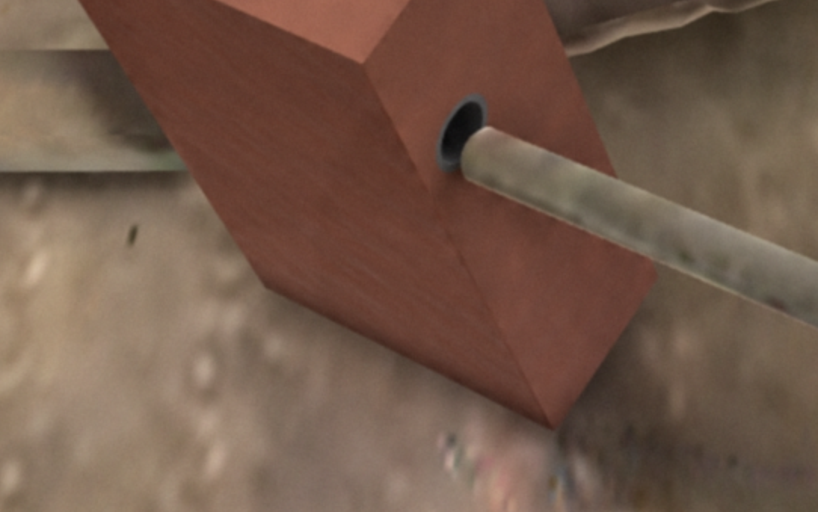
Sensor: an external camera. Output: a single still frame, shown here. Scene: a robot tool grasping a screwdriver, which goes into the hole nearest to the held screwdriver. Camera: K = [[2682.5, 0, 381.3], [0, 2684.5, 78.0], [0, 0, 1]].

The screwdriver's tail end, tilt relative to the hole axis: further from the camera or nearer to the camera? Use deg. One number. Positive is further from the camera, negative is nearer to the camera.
-1
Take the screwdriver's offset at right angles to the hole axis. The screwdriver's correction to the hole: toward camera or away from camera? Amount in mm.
Away from camera, 1.0 mm.
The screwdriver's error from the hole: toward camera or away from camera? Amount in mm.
Toward camera, 1.0 mm.
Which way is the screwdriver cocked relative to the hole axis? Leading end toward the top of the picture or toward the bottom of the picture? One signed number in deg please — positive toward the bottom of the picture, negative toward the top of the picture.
0
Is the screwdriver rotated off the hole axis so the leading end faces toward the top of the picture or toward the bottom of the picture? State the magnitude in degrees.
0°
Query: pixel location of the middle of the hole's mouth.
[462, 133]
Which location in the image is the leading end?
[473, 151]
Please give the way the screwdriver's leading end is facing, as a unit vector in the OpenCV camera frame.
[-0.77, -0.34, 0.55]
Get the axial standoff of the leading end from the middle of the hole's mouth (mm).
2.6
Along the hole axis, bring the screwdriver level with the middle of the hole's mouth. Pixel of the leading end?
[452, 141]
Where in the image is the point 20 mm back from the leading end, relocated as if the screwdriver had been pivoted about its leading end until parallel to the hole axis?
[644, 227]
